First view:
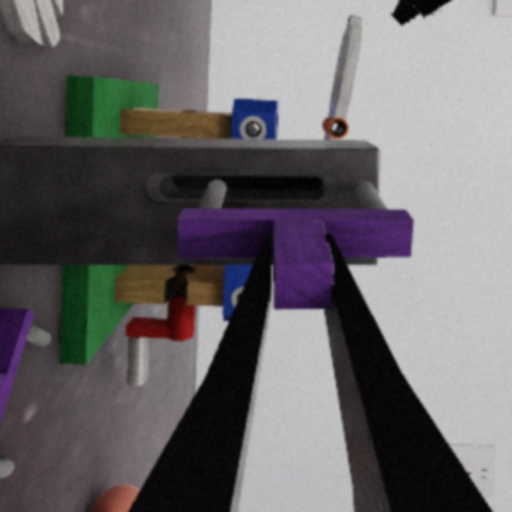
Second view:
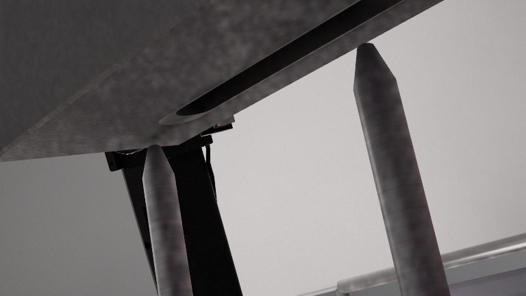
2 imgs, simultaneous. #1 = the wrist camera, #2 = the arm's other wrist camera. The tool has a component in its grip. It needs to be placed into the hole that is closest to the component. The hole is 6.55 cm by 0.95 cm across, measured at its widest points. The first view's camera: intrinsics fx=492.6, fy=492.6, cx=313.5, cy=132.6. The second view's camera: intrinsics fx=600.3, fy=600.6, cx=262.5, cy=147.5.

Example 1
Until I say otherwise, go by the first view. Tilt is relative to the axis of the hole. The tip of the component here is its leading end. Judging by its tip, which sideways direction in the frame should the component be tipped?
Right
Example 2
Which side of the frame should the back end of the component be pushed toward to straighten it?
Left
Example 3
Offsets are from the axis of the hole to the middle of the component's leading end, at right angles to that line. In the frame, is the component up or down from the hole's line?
It's up from the line in the frame.
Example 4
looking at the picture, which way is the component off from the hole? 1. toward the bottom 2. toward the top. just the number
2
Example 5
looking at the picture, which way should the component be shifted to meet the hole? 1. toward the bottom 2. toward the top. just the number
1
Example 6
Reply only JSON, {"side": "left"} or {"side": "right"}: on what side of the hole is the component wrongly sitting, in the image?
{"side": "right"}
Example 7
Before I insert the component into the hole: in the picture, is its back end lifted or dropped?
Dropped
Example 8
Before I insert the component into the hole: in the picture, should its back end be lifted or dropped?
Lifted
